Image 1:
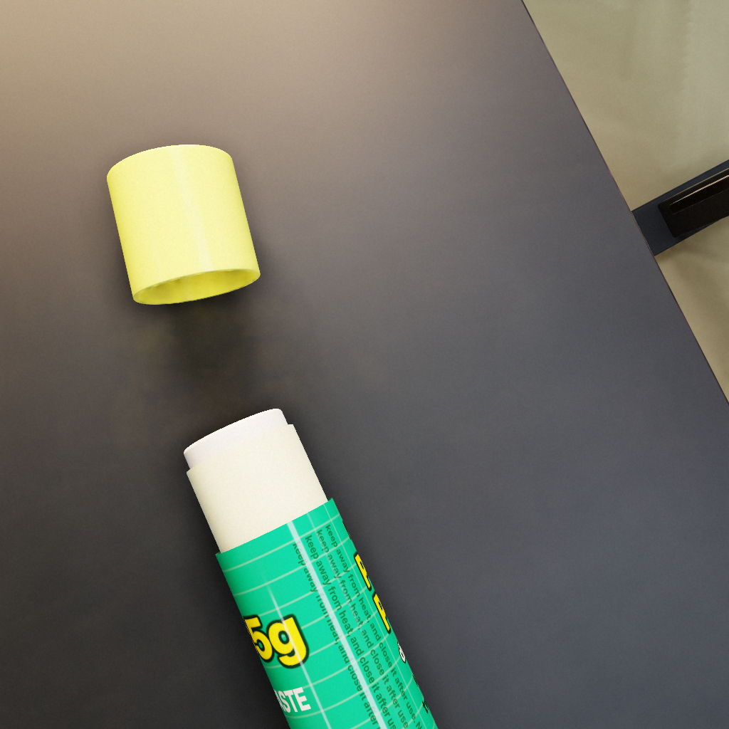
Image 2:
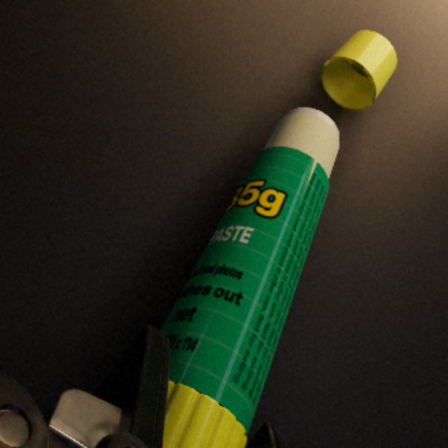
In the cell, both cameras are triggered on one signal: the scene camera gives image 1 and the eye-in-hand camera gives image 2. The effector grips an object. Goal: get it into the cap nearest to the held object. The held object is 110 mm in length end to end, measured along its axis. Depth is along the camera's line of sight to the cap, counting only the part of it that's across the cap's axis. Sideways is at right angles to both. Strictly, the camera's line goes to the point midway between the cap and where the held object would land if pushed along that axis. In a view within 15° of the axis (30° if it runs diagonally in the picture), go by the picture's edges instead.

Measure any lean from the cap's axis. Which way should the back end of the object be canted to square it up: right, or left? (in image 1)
It should be canted left.

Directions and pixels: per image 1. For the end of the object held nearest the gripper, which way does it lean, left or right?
right

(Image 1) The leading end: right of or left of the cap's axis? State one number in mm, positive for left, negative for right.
0

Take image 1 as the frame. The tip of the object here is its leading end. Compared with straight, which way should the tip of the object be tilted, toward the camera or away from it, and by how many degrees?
Toward the camera, 7°

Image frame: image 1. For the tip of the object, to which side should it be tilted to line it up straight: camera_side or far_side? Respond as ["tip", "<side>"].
["tip", "camera_side"]

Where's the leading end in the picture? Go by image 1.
(232, 429)

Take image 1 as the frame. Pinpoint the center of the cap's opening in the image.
(198, 287)

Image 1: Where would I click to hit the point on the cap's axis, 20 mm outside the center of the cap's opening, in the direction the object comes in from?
(217, 368)

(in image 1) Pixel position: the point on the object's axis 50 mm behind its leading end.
(320, 627)

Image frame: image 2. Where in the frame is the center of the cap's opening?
(347, 84)

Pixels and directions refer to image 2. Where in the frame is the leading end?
(310, 130)

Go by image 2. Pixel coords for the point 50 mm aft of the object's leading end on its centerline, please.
(262, 240)

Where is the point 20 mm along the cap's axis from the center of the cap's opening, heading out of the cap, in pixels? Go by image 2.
(327, 108)

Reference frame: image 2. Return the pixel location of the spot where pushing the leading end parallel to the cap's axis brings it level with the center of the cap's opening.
(347, 84)

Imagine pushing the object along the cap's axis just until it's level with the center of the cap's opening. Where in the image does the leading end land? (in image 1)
(199, 287)
